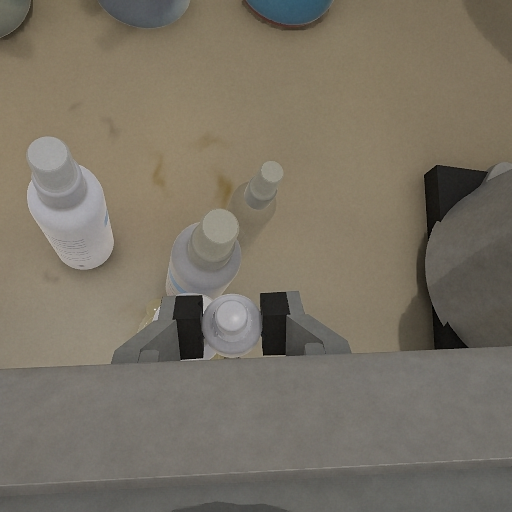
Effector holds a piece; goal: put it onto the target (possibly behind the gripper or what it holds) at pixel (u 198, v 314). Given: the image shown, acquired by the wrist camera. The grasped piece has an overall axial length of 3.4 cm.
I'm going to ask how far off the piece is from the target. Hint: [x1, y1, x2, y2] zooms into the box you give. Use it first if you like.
[150, 270, 300, 420]
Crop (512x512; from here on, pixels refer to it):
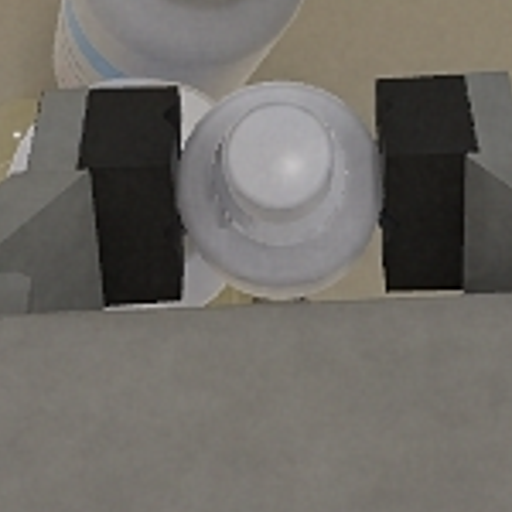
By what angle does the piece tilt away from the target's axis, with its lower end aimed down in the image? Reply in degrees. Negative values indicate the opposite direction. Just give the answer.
0
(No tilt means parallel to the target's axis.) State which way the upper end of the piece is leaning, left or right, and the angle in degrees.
Left, 10 degrees
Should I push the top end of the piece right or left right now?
Right
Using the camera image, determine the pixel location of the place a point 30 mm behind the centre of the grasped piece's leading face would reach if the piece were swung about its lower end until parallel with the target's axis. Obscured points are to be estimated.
(332, 163)
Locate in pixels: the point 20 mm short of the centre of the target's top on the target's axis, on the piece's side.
(185, 123)
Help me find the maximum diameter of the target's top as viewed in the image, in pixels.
139 px
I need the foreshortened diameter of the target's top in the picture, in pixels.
135 px
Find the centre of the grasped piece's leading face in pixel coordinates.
(281, 200)
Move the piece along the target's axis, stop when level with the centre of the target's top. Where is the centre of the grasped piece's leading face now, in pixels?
(264, 213)
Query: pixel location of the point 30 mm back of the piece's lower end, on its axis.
(279, 160)
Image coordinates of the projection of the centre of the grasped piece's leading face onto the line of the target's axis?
(177, 134)
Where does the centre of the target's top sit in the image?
(166, 150)
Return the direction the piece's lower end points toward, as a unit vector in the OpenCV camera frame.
[-0.04, 0.27, 0.96]
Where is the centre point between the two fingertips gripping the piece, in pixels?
(279, 124)
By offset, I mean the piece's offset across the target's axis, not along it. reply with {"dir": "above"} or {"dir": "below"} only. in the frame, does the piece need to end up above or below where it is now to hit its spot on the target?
{"dir": "above"}
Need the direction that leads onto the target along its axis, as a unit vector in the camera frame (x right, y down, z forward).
[-0.21, 0.26, 0.94]
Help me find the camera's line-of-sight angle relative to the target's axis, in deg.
10°
